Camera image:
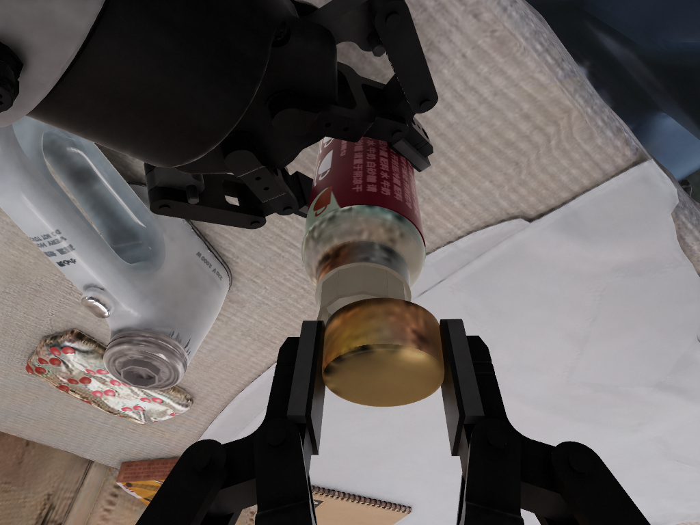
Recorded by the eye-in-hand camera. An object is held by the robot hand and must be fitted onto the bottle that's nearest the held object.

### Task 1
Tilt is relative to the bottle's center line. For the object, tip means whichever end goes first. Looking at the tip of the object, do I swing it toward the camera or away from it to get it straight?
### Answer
Away
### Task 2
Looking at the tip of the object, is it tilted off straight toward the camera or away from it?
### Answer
Toward
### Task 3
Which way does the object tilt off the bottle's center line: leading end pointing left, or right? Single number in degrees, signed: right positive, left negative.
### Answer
1
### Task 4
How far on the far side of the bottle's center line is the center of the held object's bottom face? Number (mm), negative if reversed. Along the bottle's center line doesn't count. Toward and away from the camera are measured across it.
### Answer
-2
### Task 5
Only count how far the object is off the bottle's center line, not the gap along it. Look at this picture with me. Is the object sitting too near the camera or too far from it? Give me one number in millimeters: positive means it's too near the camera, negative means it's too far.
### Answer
+2 mm
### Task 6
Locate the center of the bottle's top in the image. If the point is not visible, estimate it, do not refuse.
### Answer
(362, 325)
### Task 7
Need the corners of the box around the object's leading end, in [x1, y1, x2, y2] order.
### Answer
[324, 296, 439, 363]
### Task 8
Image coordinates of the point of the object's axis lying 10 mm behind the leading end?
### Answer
(382, 357)
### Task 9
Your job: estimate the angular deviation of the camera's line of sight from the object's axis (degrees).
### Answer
56°
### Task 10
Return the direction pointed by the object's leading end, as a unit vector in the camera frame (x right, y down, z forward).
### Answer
[0.03, -0.73, 0.69]
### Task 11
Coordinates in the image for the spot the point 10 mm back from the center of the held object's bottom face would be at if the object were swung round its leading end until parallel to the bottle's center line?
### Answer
(382, 356)
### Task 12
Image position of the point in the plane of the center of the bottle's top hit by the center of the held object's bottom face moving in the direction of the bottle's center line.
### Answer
(381, 320)
